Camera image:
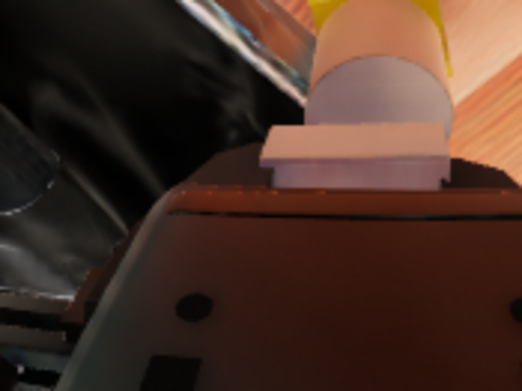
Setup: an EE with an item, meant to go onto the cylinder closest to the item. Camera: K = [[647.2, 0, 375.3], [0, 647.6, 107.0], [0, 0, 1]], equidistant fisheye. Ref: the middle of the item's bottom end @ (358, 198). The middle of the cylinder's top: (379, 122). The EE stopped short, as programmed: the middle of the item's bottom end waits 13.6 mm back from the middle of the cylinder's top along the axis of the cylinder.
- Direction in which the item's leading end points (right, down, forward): [-0.01, -0.33, 0.94]
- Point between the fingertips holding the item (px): (357, 203)
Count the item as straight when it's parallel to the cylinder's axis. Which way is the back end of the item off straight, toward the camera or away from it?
Toward the camera, by 12.7°.
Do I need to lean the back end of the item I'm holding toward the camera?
No.
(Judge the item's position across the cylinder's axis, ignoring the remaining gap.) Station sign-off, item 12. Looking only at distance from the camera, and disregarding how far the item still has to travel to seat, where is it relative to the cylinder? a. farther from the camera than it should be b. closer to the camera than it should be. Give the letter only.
a
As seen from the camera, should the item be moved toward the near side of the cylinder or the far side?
near
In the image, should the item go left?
No
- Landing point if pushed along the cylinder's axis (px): (360, 154)
